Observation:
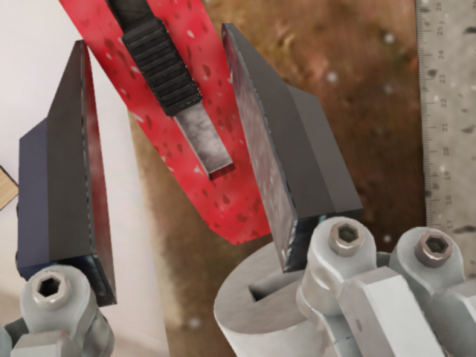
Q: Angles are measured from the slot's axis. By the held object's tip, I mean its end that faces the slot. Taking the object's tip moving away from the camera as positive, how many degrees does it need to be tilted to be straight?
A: -18°
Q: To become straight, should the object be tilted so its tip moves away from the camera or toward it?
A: It should be tilted so its tip moves toward the camera.
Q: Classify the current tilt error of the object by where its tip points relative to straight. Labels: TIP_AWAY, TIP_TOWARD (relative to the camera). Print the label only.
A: TIP_AWAY
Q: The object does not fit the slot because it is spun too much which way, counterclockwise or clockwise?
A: clockwise
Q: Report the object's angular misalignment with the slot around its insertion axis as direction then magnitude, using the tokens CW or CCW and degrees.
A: CW 5
